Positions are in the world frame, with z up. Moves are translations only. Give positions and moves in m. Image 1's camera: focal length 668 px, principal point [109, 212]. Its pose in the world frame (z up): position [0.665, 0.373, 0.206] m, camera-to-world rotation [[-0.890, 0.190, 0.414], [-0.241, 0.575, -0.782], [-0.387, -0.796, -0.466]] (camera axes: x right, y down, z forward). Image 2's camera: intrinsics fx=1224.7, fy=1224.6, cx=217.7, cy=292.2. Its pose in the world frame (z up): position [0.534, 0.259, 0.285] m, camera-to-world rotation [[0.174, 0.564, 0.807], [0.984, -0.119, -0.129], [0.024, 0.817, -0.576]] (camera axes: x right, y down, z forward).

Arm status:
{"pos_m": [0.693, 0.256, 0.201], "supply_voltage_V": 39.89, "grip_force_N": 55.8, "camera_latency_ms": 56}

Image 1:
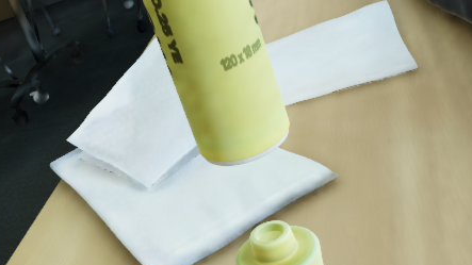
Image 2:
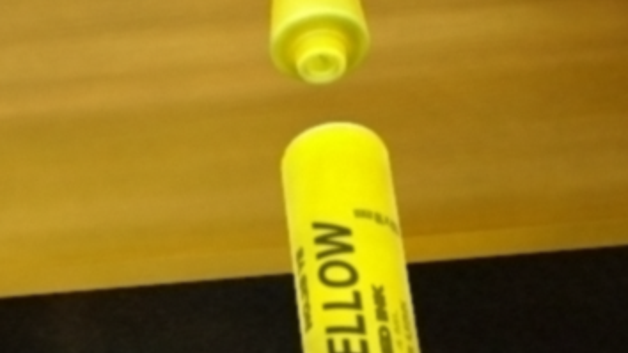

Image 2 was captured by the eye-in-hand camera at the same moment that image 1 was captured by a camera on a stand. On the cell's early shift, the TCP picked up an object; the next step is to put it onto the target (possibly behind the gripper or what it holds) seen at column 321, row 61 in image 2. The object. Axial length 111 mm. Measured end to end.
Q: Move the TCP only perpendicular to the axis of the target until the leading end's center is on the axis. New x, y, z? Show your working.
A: Now at [0.693, 0.256, 0.201]
Move by [0.002, -0.001, 0.000]
x: 0.693 + 0.002 = 0.695
y: 0.256 - 0.001 = 0.255
z: 0.201 + 0.000 = 0.201
Final answer: [0.695, 0.255, 0.201]
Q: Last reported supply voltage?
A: 39.89 V
